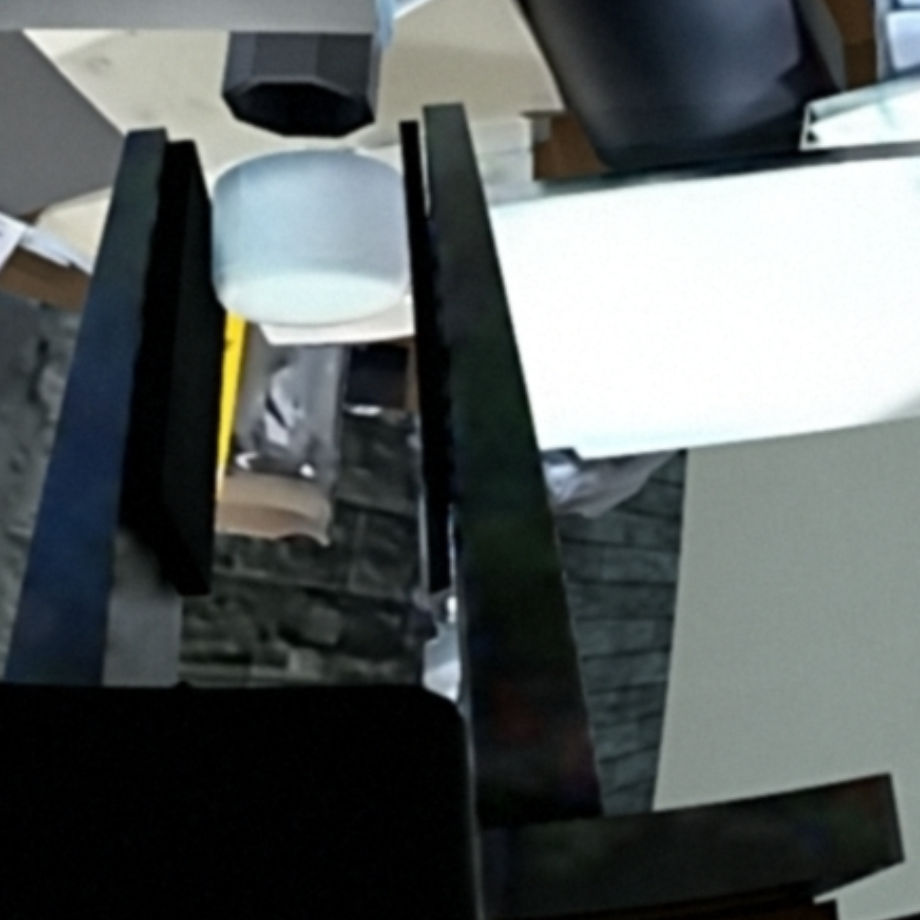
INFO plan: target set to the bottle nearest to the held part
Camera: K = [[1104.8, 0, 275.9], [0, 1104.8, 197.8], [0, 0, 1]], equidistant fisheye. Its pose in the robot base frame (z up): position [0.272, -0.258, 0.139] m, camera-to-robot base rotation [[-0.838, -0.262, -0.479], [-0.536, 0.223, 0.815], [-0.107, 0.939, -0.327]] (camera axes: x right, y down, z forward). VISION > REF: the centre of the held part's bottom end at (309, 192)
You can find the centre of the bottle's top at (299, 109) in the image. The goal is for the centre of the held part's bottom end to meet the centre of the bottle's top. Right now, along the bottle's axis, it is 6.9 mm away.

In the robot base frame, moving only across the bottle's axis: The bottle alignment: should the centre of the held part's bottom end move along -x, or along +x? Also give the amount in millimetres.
+x, 5.4 mm
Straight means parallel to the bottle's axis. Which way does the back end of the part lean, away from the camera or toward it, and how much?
Toward the camera, 5 degrees.
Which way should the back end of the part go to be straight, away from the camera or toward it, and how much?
Away from the camera, 5 degrees.
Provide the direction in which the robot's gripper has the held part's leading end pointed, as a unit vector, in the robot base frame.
[0.06, 0.13, -0.99]
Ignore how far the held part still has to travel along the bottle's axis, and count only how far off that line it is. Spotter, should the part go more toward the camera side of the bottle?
Yes
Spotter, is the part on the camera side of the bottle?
No
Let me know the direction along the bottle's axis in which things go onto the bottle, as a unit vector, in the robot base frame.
[0.00, 0.00, -1.00]
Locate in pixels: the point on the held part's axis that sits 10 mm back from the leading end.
(311, 276)
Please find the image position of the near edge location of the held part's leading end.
(313, 149)
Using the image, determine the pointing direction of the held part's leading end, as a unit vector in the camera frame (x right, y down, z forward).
[-0.01, -0.92, 0.40]
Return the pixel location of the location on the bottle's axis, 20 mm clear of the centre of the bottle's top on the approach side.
(279, 287)
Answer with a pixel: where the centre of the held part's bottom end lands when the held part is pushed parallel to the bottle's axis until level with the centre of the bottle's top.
(314, 136)
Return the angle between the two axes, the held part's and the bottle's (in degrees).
8 degrees
